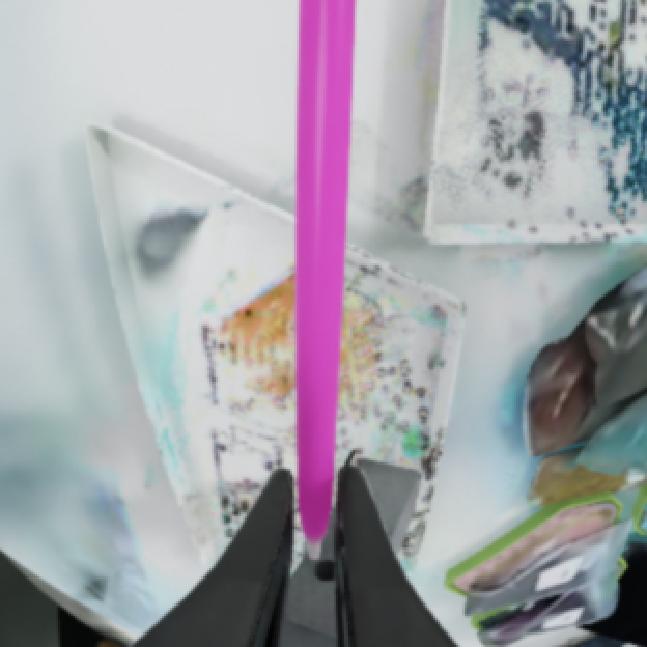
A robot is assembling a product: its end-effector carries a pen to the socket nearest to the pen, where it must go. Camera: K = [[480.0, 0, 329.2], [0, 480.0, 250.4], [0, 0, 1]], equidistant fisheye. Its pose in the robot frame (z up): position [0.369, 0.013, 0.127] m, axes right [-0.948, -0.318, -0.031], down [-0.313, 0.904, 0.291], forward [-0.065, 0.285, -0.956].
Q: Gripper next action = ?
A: Tilt the pen's rear end 2.6° left and 6.4° to the far side, pivoting on its leading end. Shift the pen 3 mm right and 2 mm to the far side. Then guide it straight in.

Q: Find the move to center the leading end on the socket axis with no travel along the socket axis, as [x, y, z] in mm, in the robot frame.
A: [-2.7, -1.0, -2.0]

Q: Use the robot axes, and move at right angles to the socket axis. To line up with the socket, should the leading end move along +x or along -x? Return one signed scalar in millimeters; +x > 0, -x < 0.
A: -3

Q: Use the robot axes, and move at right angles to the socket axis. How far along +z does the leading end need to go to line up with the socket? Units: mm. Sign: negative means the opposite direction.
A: -2

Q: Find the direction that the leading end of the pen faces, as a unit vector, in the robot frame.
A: [-0.28, 0.95, -0.11]
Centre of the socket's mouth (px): (327, 570)
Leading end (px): (314, 555)
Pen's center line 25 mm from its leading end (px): (315, 495)
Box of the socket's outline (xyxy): [313, 560, 340, 581]
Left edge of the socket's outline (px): (313, 571)
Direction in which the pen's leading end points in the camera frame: [-0.03, 0.92, 0.39]
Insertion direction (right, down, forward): [0.02, 0.96, 0.29]
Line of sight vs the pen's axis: 30.5°
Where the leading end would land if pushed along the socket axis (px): (315, 576)
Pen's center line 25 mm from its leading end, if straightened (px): (309, 486)
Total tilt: 6.9°
